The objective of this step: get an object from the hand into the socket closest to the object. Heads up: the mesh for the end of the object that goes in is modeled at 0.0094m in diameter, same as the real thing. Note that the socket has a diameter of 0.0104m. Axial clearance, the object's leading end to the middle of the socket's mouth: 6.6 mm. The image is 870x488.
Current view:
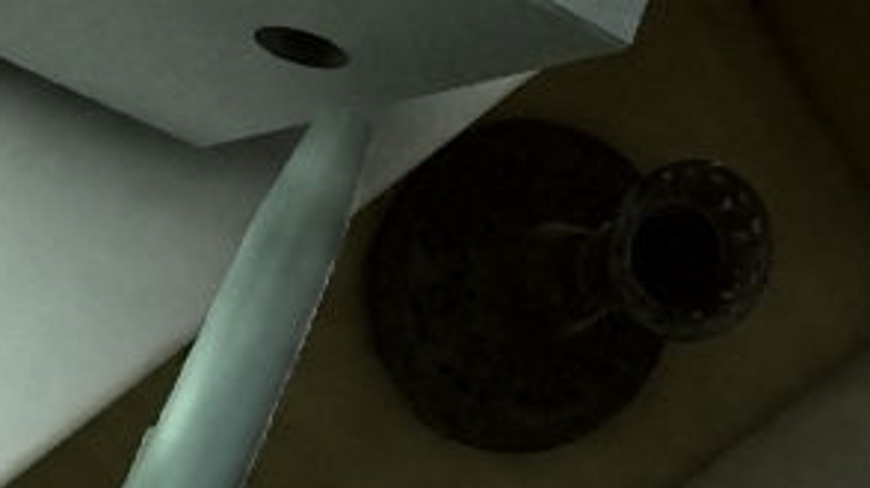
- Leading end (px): (346, 121)
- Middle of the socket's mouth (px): (301, 48)
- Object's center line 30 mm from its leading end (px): (230, 384)
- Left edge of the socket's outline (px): (253, 34)
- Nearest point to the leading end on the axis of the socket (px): (280, 109)
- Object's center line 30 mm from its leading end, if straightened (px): (250, 401)
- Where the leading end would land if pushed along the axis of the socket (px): (368, 59)

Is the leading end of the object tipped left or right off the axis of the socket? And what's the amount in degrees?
Right, 5°

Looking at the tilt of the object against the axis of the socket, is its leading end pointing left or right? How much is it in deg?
Right, 5°

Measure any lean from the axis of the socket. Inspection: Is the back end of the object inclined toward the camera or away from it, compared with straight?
The back end is inclined 9° toward the camera.

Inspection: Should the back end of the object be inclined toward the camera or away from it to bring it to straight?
The back end should be inclined 9° away from the camera.

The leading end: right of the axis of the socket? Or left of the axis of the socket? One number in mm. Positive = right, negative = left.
7

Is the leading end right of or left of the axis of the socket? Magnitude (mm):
Right, 7 mm
